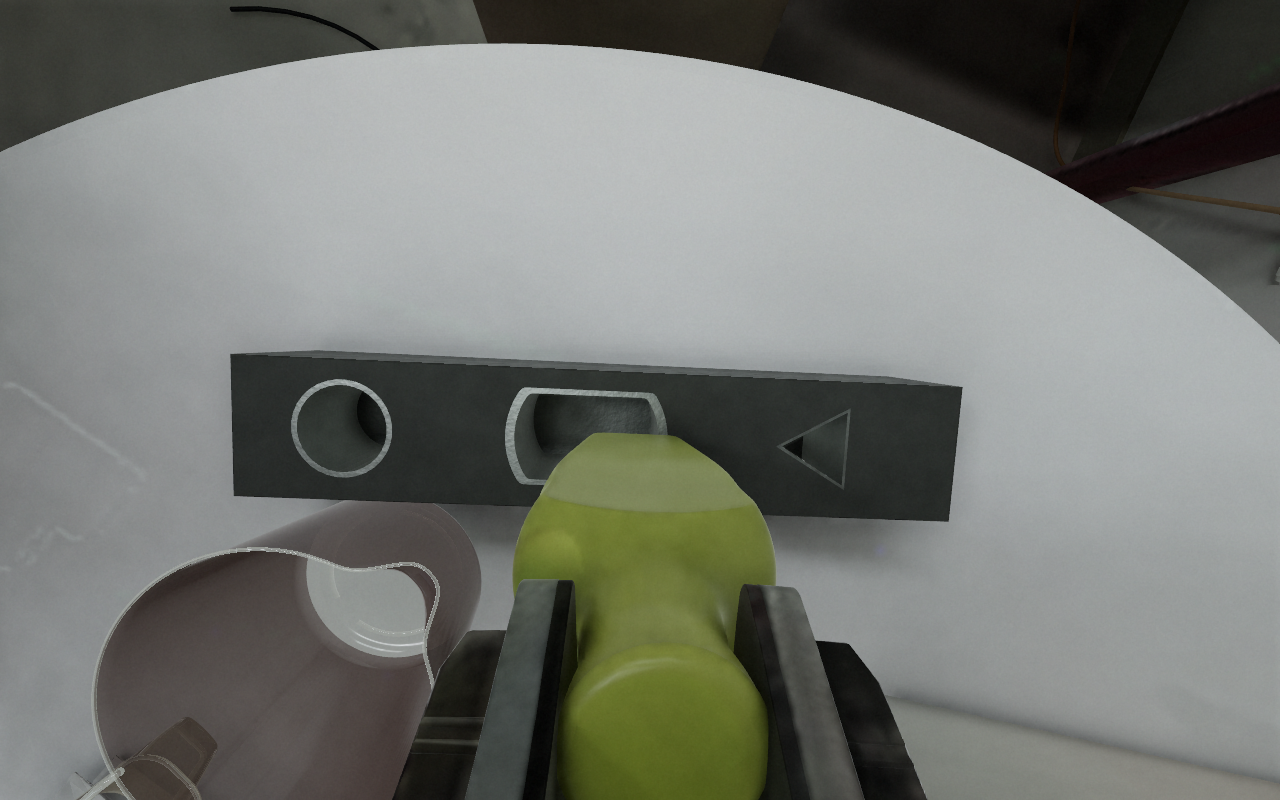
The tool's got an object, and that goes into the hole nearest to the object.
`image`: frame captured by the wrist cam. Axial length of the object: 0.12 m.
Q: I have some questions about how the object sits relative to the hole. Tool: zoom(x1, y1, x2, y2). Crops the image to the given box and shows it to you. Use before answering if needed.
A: zoom(440, 280, 960, 800)
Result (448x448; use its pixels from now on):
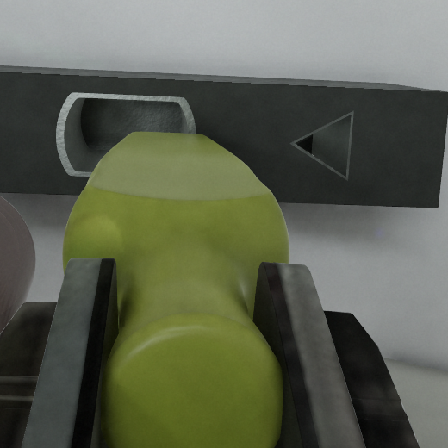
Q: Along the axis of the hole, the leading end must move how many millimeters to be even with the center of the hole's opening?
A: Unclear from nearly end-on: roughly 0 to 14 mm. A look from the side would help.
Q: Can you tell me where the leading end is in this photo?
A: x=166, y=164
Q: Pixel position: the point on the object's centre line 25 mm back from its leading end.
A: x=169, y=183
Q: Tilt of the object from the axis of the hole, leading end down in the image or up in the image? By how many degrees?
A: 0 degrees
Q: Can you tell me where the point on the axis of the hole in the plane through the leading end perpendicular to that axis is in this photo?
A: x=126, y=137
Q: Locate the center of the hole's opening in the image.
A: x=126, y=136
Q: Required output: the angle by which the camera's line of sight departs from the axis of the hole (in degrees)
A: 10 degrees
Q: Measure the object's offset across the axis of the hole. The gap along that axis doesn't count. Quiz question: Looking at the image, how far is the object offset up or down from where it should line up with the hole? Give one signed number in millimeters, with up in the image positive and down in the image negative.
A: -9.3 mm
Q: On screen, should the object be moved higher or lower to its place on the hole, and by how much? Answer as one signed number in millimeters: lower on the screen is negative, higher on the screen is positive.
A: +9.3 mm
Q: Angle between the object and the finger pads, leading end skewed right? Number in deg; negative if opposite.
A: -1
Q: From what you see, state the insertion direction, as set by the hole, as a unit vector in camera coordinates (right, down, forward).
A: [-0.04, -0.10, 0.99]
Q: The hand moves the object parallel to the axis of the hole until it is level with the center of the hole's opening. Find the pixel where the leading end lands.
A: x=166, y=162
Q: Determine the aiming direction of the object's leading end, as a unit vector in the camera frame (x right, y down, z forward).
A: [-0.04, -0.11, 0.99]
